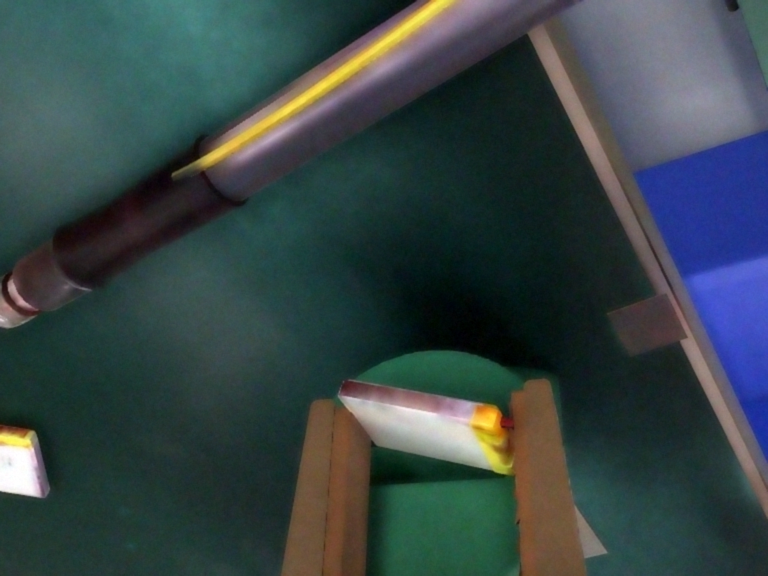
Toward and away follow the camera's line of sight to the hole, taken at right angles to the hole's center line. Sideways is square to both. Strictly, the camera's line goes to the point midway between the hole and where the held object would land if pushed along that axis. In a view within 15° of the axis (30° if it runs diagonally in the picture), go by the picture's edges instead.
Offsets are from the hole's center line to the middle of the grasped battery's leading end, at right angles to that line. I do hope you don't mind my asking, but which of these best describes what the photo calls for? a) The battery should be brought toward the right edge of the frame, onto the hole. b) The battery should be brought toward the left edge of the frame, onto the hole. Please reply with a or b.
b

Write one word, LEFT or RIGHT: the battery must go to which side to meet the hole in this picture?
LEFT

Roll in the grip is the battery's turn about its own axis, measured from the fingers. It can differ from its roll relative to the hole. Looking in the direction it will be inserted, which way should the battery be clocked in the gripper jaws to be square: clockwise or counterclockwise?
Counterclockwise

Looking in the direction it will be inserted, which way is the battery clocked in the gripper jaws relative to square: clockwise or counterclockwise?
Clockwise

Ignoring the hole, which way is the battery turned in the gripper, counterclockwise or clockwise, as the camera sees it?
It's turned clockwise in the gripper.

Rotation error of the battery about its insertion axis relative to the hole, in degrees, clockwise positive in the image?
+17

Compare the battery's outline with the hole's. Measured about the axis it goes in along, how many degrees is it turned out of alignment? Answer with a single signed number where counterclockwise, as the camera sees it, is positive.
-17 degrees
